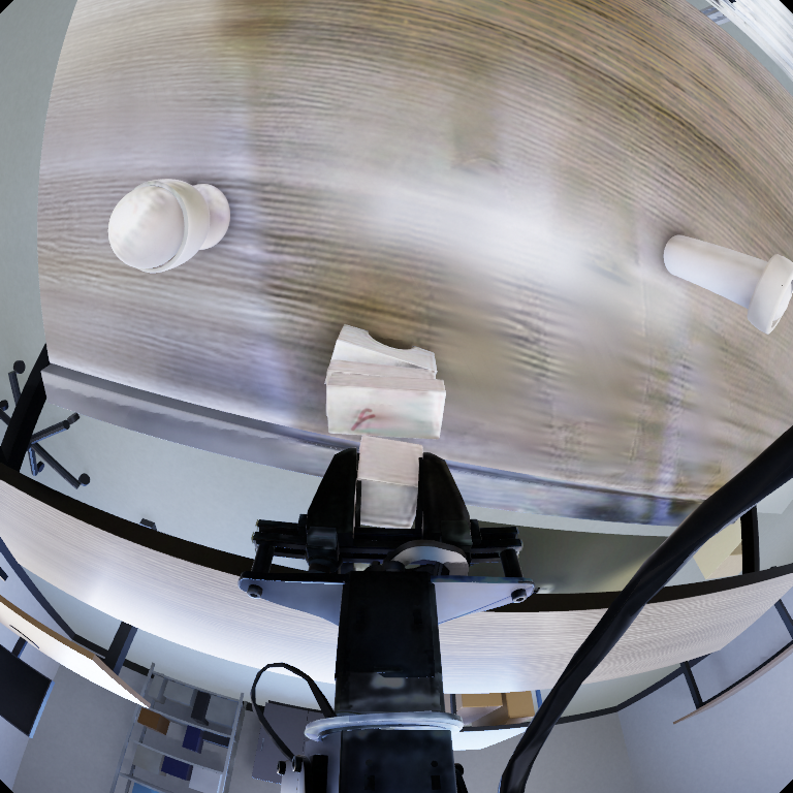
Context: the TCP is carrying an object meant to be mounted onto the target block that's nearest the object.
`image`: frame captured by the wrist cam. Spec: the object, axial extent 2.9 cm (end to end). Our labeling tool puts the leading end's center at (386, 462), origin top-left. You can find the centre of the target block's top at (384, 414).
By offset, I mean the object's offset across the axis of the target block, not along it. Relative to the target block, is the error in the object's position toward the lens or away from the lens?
Away from the lens
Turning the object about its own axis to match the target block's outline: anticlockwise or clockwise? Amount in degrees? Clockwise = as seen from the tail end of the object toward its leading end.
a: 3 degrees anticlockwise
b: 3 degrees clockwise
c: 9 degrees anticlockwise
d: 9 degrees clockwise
c
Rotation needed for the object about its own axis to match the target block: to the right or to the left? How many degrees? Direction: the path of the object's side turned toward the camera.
Left, 9 degrees
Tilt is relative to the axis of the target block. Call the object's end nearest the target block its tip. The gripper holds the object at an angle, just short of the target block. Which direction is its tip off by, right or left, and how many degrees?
Left, 2 degrees
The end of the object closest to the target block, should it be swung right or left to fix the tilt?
It should be swung right.
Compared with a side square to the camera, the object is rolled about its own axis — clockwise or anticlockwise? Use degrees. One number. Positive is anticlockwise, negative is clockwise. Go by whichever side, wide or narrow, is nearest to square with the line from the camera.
-10
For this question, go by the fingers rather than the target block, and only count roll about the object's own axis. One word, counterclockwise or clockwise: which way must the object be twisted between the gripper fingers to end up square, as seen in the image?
counterclockwise
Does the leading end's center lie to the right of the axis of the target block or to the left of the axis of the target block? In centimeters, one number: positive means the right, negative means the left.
0.26
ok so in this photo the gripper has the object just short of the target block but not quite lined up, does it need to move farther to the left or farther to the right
farther to the left
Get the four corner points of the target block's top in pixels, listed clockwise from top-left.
(326, 385), (446, 392), (439, 440), (328, 433)
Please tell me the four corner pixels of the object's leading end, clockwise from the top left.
(361, 434), (422, 444), (408, 487), (353, 478)
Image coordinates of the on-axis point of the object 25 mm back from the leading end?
(385, 499)
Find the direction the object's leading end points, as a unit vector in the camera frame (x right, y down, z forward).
[-0.01, -0.51, 0.86]
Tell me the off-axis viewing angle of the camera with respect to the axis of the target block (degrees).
32 degrees
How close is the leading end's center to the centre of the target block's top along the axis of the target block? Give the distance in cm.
2.26 cm
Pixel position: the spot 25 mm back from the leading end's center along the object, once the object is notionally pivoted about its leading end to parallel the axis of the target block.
(384, 498)
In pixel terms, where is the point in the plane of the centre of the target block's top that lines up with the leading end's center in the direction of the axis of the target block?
(388, 435)
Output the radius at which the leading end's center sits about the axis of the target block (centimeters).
1.32 cm
